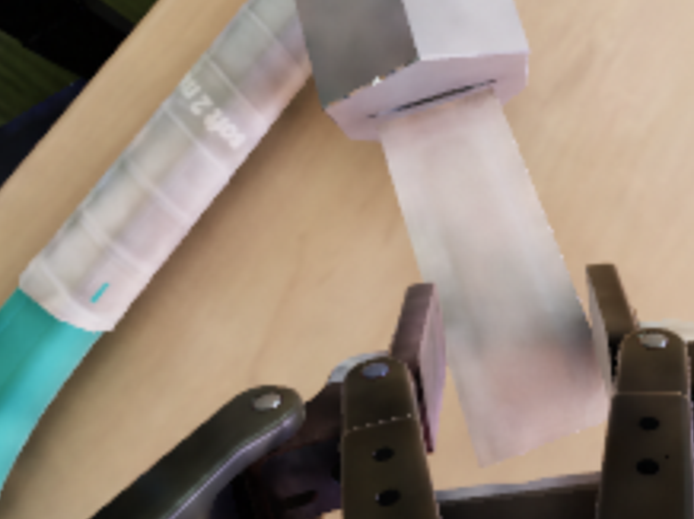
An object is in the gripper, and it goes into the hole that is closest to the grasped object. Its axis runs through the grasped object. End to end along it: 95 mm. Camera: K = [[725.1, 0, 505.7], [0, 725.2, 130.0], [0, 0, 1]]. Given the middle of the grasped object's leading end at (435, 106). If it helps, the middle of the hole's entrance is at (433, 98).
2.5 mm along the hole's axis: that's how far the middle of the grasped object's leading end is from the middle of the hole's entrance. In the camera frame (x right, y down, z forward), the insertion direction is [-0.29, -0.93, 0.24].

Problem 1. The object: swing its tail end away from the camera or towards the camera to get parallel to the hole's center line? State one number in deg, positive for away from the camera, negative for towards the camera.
15
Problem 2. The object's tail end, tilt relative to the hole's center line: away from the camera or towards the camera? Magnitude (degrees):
15° towards
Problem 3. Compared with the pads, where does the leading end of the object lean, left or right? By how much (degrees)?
14° left
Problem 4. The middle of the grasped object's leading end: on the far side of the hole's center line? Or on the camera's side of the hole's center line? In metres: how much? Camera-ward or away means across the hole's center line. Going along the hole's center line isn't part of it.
Unclear from this view: probably between 0.0020 m to the camera's side and 0.0110 m to the far side. I'd look again from closer, or from another side.
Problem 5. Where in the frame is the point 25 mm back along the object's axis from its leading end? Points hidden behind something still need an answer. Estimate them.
(460, 179)
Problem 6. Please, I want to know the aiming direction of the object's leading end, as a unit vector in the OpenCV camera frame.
[-0.33, -0.82, 0.47]
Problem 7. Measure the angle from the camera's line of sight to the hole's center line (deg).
72
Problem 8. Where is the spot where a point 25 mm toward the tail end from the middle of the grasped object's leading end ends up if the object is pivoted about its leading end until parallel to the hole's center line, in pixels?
(458, 187)
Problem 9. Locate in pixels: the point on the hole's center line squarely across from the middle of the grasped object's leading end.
(435, 106)
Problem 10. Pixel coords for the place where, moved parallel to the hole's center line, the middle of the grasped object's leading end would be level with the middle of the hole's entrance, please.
(432, 98)
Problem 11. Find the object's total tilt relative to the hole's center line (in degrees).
15
